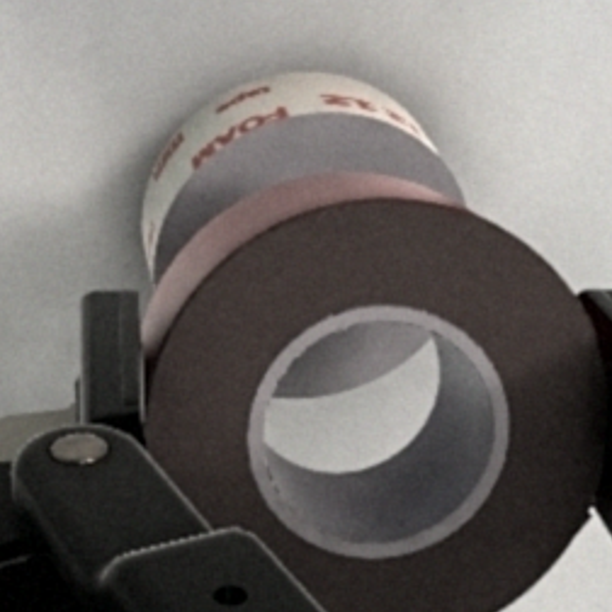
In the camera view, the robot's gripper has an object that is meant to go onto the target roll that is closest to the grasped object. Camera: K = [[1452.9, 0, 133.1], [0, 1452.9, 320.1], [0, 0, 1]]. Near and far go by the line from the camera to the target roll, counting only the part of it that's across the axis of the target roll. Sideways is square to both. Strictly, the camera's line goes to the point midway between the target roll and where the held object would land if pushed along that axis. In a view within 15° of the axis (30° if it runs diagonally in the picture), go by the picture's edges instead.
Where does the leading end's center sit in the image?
(342, 378)
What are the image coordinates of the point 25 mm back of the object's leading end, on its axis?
(380, 434)
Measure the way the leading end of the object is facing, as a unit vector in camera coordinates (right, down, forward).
[-0.03, -0.21, 0.98]
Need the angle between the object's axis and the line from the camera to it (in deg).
17°
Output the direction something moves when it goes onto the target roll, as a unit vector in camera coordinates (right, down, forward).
[-0.09, -0.49, 0.86]
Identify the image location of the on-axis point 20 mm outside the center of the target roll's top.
(343, 333)
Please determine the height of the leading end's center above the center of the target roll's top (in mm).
25.4 mm
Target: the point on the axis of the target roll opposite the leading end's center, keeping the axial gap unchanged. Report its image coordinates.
(353, 354)
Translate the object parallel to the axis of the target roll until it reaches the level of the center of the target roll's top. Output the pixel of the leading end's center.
(303, 284)
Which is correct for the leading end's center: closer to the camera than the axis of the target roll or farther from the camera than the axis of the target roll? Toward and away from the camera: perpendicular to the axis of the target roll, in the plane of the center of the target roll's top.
Farther
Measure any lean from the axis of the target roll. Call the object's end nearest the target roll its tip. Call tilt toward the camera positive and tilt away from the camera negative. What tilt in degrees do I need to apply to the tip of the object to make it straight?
+18°
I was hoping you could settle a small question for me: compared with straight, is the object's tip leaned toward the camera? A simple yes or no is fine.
No
